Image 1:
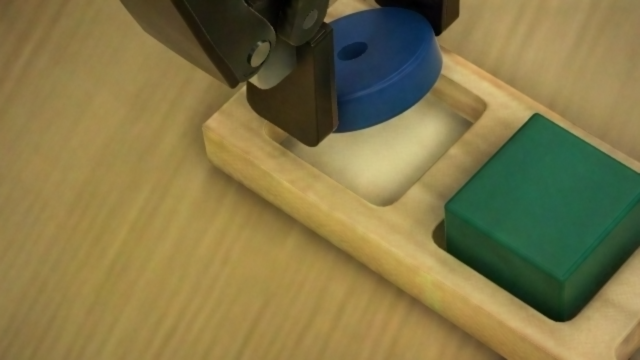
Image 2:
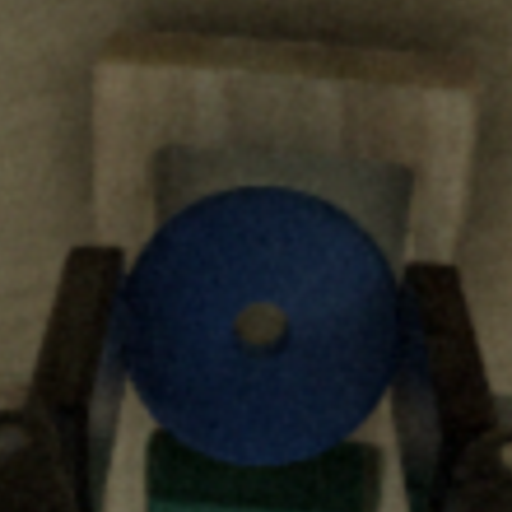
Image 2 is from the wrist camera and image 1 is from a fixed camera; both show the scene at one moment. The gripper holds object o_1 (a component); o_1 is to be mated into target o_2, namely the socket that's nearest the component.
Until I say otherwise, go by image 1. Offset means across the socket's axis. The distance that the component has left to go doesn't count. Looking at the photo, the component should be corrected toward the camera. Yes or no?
No
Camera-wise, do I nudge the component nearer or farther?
farther
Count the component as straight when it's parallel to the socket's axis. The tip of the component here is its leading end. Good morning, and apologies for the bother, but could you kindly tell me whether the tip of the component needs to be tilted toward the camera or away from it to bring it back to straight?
Away
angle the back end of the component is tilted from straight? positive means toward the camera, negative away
-19.9°
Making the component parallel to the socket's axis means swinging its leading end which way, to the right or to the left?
Left
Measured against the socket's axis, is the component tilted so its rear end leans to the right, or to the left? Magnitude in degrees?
14.3° left
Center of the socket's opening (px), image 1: (374, 117)
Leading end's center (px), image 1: (366, 87)
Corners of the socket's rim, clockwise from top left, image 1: (257, 130), (365, 28), (492, 104), (384, 212)
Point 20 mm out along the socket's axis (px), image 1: (370, 62)
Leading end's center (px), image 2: (260, 317)
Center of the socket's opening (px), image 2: (276, 272)
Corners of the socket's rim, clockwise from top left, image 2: (144, 142), (426, 164), (396, 388), (143, 368)
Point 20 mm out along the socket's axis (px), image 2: (268, 349)
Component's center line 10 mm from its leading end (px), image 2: (261, 330)
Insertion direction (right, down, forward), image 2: [0.04, -0.48, 0.88]
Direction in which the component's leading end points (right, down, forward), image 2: [-0.06, -0.09, 0.99]
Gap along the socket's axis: 12.6 mm
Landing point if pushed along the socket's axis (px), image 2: (265, 270)
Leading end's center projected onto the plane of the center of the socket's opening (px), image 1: (369, 121)
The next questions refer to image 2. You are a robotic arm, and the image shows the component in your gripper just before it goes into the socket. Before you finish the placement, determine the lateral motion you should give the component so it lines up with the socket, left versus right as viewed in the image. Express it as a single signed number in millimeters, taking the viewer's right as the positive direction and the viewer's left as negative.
+1.6 mm
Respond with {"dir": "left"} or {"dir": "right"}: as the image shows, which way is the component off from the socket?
{"dir": "left"}
